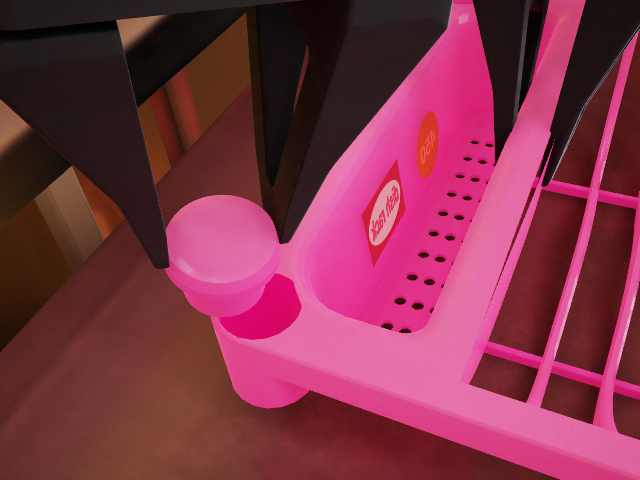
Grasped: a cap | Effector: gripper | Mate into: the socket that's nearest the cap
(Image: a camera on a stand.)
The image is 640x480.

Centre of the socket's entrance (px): [260, 304]
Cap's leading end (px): [224, 281]
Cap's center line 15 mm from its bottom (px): [222, 248]
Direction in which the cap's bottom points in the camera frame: [-0.08, 0.60, 0.80]
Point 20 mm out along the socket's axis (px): [248, 254]
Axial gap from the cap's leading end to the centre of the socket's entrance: 9 mm
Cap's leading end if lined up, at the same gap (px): [255, 283]
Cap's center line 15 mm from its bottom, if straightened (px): [212, 242]
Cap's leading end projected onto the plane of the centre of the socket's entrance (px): [230, 303]

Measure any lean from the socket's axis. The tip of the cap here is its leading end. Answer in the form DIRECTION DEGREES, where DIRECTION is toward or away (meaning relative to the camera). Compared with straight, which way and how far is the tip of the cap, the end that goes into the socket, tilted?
away 10.7

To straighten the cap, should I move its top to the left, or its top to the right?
Top to the left

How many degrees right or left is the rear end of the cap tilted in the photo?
7.0° right.

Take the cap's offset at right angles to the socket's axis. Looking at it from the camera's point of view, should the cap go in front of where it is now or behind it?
front
